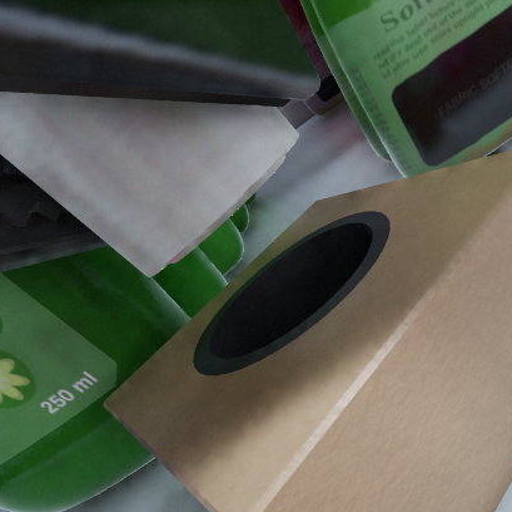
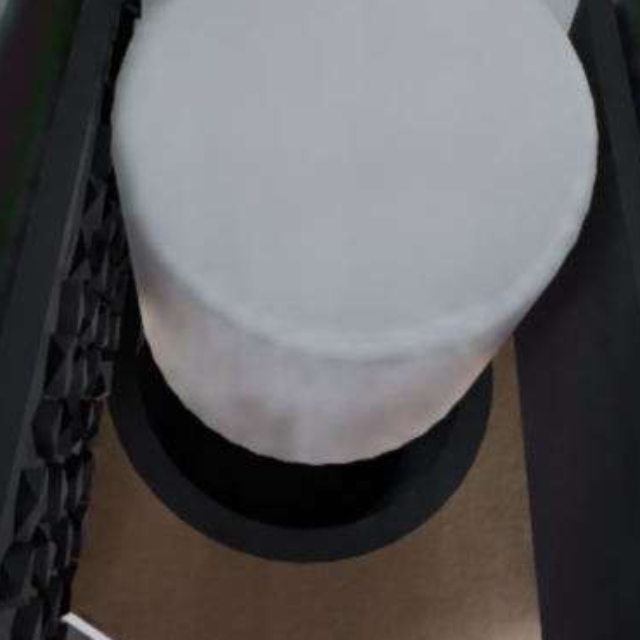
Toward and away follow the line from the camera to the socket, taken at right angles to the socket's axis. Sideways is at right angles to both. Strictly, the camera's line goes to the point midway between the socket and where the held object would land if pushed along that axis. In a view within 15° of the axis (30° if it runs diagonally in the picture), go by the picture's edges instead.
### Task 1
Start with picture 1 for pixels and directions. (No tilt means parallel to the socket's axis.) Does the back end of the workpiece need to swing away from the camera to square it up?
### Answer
No
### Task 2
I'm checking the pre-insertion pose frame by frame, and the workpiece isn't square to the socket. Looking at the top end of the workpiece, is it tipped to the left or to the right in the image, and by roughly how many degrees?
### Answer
To the left, about 5°
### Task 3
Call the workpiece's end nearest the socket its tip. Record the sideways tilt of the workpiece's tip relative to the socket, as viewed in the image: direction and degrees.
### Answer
Right, 5°
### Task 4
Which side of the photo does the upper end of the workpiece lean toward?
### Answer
The left.
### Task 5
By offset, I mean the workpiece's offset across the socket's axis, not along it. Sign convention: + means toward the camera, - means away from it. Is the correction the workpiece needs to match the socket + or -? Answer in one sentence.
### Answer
The correction is +.
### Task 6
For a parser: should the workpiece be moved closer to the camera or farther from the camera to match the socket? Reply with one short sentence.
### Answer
It should be moved closer to the camera.
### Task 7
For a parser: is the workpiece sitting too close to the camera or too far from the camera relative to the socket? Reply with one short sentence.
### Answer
It is too far from the camera.
